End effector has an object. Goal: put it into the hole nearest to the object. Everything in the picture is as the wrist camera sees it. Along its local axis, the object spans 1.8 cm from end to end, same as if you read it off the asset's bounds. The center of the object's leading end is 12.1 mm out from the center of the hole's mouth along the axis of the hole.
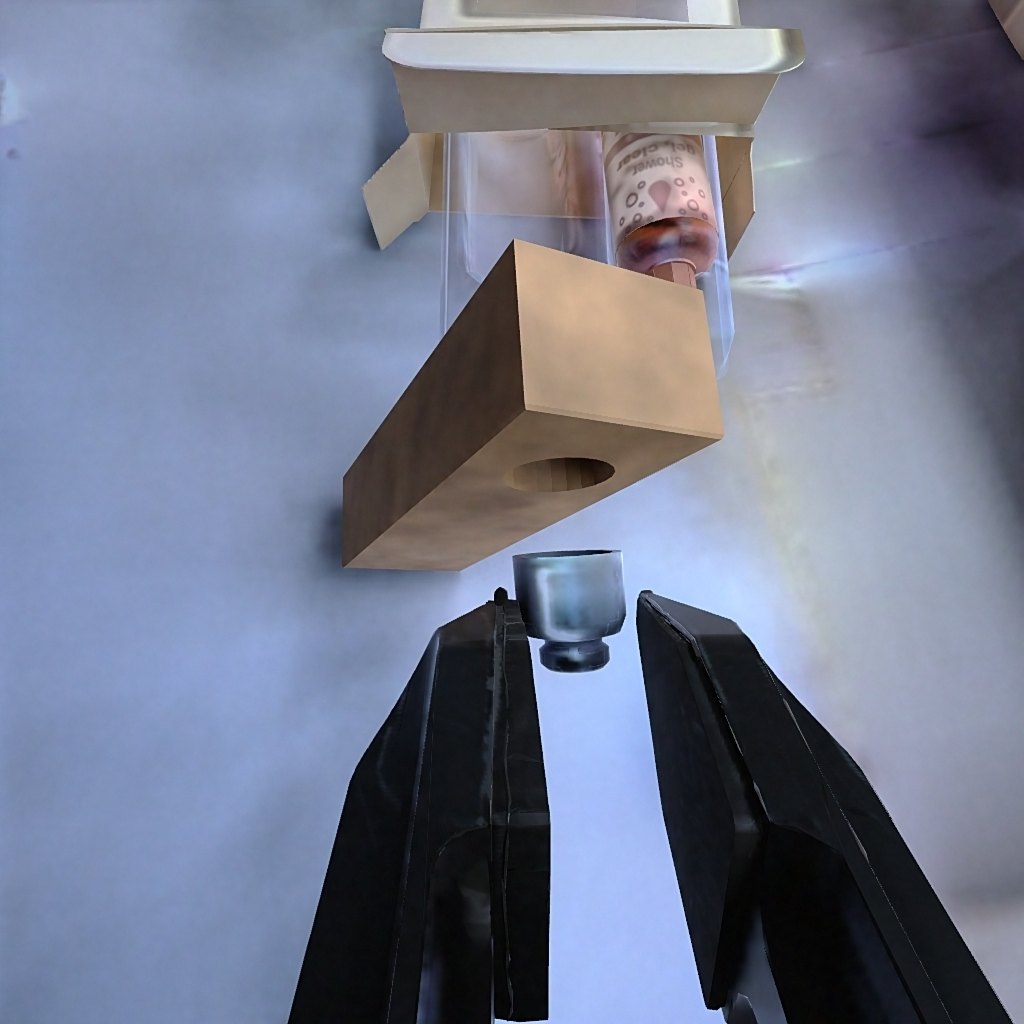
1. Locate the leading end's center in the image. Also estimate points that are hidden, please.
(566, 552)
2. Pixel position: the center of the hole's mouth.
(558, 476)
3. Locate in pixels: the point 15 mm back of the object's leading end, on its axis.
(573, 646)
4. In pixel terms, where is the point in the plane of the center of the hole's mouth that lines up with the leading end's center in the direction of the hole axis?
(560, 480)
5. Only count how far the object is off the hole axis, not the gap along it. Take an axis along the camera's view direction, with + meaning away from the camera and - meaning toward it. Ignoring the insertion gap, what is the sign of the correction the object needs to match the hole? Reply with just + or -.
-
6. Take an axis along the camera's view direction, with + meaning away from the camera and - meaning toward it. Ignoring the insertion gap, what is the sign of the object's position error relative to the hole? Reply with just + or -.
+
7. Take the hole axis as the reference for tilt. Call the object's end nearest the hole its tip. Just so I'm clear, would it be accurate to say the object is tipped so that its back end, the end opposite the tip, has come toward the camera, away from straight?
No
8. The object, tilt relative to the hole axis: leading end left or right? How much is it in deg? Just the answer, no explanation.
0 degrees
